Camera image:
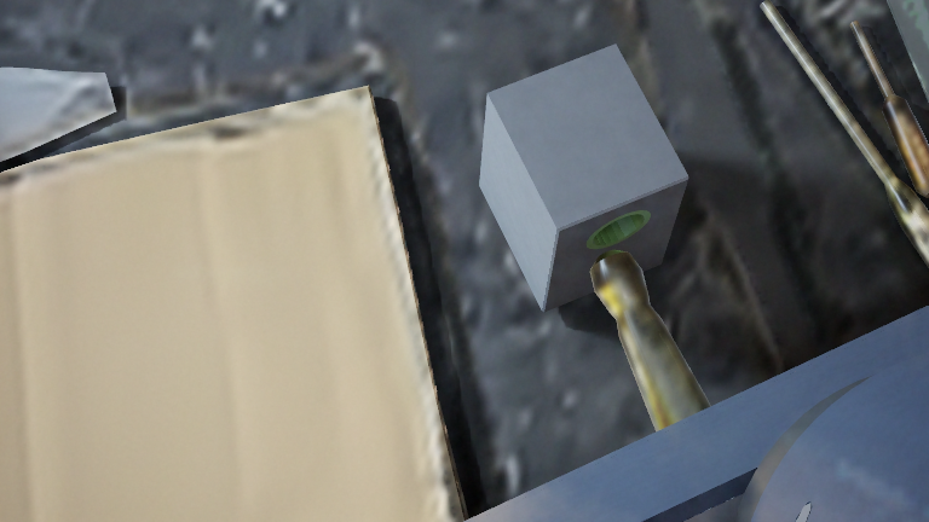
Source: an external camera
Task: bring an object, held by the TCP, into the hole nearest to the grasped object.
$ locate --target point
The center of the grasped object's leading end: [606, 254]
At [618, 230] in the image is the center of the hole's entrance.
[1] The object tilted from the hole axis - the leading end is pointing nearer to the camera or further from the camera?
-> Nearer
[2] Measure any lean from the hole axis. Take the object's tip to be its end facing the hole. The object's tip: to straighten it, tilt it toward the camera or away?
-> Away, by 3°.
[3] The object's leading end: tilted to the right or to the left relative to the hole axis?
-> Right
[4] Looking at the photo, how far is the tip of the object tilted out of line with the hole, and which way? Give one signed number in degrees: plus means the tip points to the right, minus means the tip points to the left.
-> 3°
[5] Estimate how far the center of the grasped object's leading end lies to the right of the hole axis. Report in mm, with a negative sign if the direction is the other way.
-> -4.7
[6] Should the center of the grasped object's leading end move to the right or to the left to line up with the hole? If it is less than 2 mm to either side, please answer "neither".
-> Right
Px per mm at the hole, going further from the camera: 1.6
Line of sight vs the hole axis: 71°
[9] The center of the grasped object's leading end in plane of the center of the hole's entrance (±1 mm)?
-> No
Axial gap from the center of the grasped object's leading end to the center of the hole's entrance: 4.1 mm
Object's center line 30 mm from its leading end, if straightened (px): [670, 375]
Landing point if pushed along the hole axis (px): [598, 238]
